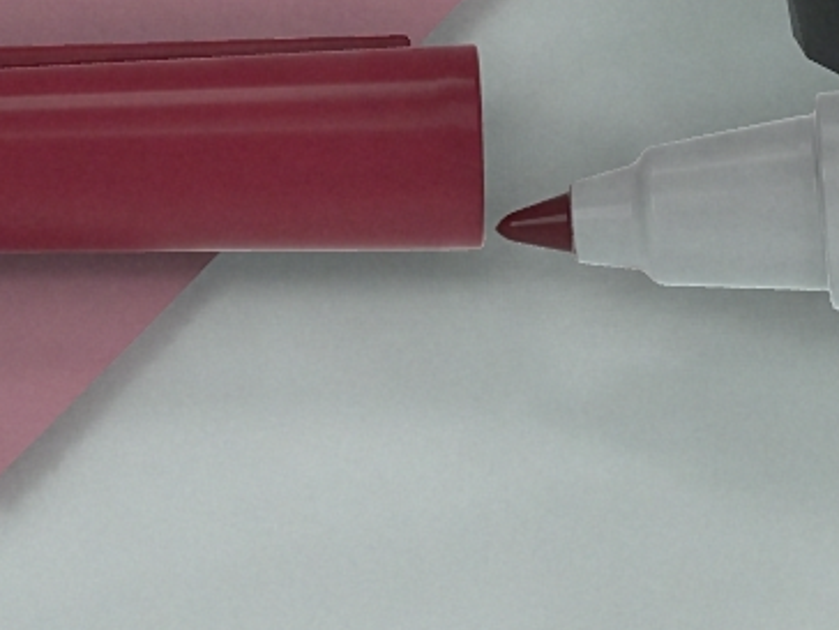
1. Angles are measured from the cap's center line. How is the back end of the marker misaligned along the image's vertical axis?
Tilted up

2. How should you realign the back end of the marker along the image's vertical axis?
Tilt it down

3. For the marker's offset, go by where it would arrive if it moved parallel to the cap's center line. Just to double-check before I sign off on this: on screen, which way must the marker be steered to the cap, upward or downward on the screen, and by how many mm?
Upward, 6.3 mm

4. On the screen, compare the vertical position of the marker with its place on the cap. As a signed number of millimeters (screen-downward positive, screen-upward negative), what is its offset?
+6.3 mm

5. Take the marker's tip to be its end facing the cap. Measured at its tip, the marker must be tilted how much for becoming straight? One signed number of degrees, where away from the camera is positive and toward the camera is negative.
-5°

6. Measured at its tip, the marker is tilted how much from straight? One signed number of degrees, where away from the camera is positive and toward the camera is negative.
+5°
